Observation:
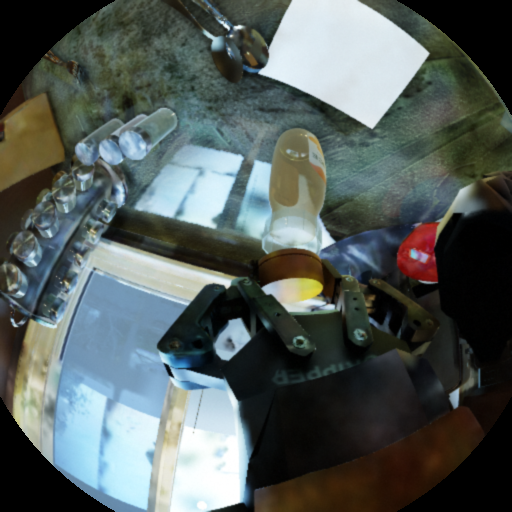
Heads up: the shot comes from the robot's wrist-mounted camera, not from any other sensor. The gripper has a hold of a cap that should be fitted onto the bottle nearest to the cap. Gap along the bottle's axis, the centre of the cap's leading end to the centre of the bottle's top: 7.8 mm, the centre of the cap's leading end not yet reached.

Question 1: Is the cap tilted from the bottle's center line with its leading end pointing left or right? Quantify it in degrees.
left, 10°
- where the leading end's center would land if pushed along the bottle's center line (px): (289, 258)
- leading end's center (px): (288, 266)
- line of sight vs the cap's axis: 59°
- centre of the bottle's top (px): (291, 247)
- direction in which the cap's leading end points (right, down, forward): [0.00, -0.83, 0.56]
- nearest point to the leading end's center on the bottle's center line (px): (290, 255)
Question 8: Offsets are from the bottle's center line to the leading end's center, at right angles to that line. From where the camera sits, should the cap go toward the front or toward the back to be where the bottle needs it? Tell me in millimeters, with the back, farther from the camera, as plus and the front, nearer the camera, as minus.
-15.8 mm
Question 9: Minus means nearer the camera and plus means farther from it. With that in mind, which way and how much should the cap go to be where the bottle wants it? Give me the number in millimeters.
-15.8 mm
